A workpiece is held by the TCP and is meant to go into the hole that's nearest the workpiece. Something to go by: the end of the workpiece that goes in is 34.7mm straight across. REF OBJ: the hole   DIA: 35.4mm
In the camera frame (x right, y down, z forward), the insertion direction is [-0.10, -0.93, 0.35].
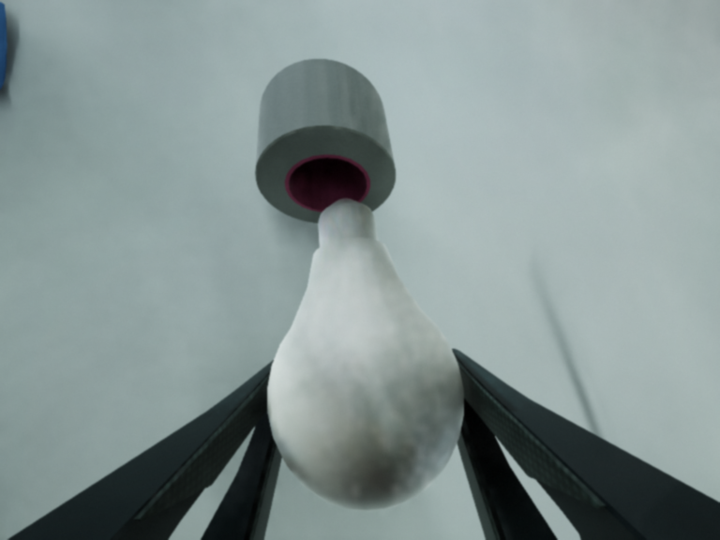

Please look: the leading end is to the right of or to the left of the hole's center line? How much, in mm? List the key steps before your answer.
Leading end at [344, 204], hole at [328, 188]
Gap along the axis ≈ 7.1 mm
Pushed straight in, it lands at [343, 192]
Its miss has a component of 14.6 px to the right
Scale that way ≈ 2.12 px/mm
Offset = 14.6 / 2.12 = 6.9 mm
Final answer: Right, 6.9 mm
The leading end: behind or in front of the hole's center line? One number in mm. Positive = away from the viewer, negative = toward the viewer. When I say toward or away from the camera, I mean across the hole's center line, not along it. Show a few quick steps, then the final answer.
Leading end at [344, 204], hole at [328, 188]
Gap along the axis ≈ 7.1 mm
Pushed straight in, it lands at [343, 192]
Its miss has a component of 5.0 px away from the viewer
Scale that way ≈ 1.41 px/mm
Offset = 5.0 / 1.41 = 3.5 mm
Final answer: 3.5
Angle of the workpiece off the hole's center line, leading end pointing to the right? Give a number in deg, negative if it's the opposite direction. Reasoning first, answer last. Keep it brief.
Leading end at [344, 204]
50 mm back along its center line: [356, 310]
If it were straight, that would be at [354, 310]
The difference has a component of 2.5 px to the right
At about 2.51 px/mm, that's 2.5 / 2.51 = 1.0 mm
Its tail end leans asin(1.0 / 50) = 1° that way, so its leading end points to the left
Final answer: -1
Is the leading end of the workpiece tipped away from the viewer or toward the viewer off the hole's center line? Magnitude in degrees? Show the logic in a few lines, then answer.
If it were straight, the workpiece would be seen about 54° from end-on
It's seen about 55° from end-on
Its tail end leans 55 - 54 = 1° away from the viewer, so its leading end points toward the viewer
Final answer: Toward, 1°
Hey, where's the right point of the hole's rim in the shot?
[366, 186]
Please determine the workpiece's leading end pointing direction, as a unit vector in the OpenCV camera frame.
[-0.12, -0.93, 0.34]
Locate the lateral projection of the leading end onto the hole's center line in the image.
[329, 201]
